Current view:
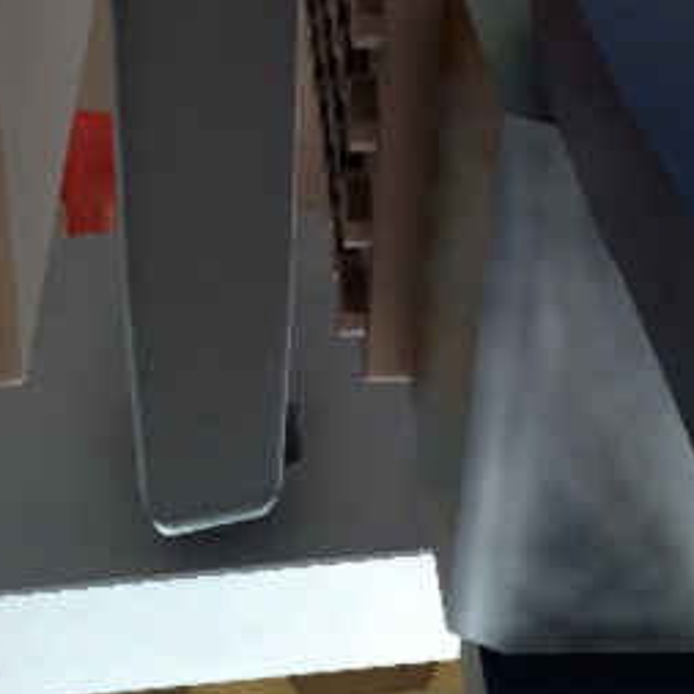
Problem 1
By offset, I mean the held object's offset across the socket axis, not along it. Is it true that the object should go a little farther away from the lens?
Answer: Yes
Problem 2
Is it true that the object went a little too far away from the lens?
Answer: No
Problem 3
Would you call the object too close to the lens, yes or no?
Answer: Yes
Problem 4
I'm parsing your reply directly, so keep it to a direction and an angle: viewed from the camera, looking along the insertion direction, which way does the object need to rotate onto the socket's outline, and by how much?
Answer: clockwise 10.5°
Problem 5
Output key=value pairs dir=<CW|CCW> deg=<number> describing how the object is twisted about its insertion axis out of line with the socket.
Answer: dir=CCW deg=10.5
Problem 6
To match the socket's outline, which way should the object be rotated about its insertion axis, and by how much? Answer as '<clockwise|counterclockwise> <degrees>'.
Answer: clockwise 10.5
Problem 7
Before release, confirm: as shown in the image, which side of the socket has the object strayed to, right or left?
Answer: Left
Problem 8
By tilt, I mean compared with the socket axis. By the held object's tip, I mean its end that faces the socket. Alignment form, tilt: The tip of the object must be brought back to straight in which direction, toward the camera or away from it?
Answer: The tip must be brought back 1.6° toward the camera.
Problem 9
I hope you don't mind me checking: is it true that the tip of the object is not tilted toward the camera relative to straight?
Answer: Yes
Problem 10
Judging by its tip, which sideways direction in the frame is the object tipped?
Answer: Left
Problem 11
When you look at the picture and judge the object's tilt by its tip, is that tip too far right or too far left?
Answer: The tip is too far left.
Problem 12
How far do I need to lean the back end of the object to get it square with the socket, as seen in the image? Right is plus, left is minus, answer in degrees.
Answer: -5.4°
